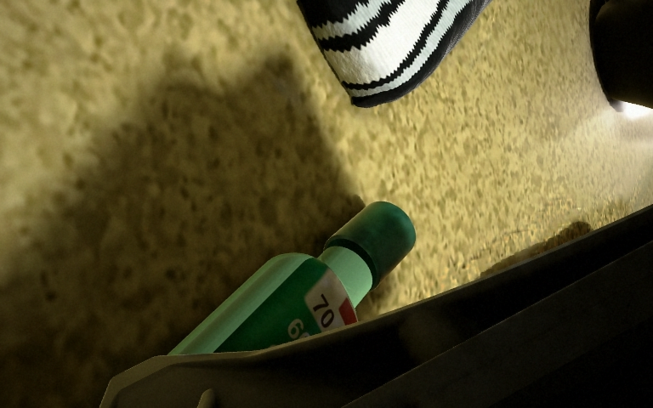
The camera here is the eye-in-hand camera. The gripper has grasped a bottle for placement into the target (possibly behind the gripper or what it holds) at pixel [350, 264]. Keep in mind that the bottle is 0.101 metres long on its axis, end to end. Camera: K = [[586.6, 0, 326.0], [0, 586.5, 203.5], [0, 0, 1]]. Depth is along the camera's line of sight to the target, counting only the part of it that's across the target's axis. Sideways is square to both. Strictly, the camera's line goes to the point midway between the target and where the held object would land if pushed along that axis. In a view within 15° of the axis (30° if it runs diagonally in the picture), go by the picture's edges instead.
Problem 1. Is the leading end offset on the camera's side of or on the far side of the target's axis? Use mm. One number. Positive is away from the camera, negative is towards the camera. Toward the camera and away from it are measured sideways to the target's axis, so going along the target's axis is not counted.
-1.9
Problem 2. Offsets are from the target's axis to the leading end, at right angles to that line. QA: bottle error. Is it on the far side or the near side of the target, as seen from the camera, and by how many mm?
Near side, 1.9 mm
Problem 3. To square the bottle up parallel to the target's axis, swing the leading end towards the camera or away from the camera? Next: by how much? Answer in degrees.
Towards, 1 deg
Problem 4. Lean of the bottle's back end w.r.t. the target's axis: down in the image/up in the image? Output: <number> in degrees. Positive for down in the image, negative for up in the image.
3
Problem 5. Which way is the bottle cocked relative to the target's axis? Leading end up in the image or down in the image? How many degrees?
Up, 3 deg
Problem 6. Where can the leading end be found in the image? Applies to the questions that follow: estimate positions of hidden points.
(346, 271)
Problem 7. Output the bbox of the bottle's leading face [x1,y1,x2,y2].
[321, 246, 372, 295]
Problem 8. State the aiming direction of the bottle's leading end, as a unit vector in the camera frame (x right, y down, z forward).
[0.53, -0.49, 0.69]
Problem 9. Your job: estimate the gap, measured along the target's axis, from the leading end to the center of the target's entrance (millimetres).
4.8 mm
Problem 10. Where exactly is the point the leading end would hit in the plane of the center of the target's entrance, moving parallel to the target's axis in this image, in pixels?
(354, 263)
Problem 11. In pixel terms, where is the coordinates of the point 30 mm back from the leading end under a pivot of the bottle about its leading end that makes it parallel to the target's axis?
(287, 327)
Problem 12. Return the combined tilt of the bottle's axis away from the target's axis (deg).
3 deg
